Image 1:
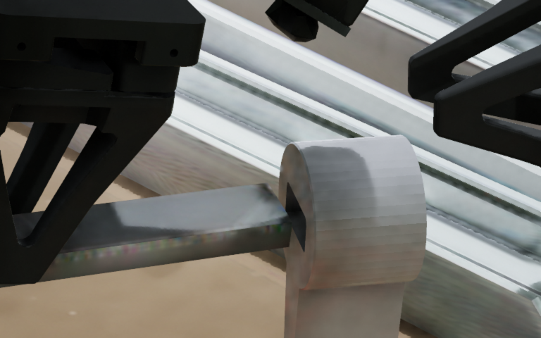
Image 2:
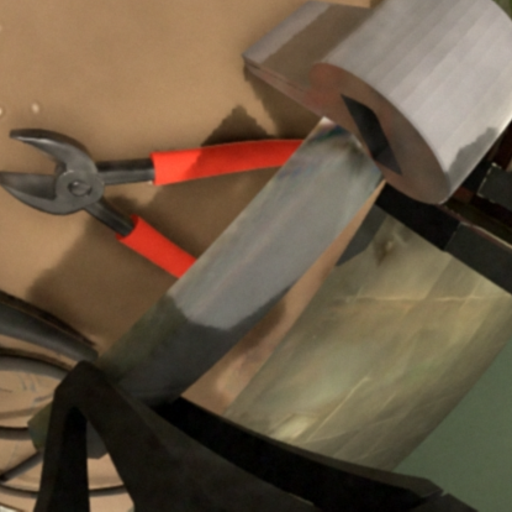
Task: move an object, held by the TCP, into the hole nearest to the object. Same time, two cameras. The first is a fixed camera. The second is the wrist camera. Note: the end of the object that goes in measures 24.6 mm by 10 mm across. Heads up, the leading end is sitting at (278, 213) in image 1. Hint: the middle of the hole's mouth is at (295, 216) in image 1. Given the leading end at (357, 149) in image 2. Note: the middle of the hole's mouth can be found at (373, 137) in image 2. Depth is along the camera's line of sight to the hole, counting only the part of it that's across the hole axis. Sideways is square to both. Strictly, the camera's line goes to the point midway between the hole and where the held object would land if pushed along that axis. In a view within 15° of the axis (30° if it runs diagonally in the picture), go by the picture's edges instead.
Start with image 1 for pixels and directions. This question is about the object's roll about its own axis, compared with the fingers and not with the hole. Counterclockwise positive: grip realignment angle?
+9.0°
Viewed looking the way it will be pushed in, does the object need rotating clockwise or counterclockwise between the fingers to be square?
counterclockwise
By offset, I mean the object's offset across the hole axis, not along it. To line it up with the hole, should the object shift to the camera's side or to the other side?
the camera's side
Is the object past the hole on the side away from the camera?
Yes
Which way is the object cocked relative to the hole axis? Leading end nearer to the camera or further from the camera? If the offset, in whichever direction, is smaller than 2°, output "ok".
further
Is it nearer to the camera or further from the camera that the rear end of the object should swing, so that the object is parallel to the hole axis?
further
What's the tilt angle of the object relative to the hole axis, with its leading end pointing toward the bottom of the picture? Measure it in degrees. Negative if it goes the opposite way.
-3.1
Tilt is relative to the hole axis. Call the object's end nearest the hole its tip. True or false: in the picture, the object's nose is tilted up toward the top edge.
True
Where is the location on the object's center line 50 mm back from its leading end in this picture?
(136, 232)
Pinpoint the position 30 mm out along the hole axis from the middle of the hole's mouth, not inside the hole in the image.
(207, 222)
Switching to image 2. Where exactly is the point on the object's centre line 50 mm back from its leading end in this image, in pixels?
(224, 301)
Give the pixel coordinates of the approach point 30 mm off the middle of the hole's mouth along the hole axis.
(286, 219)
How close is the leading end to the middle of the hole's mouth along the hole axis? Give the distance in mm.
5.7 mm
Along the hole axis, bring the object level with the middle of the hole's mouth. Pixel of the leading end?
(373, 134)
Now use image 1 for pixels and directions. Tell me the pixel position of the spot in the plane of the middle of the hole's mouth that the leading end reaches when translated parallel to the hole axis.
(294, 211)
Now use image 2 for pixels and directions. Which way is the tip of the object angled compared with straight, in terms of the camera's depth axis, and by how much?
Toward the camera, 5.4°
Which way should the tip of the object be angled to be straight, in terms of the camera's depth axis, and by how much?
Away from the camera, 5.4°
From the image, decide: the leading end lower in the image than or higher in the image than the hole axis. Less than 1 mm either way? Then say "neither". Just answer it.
neither
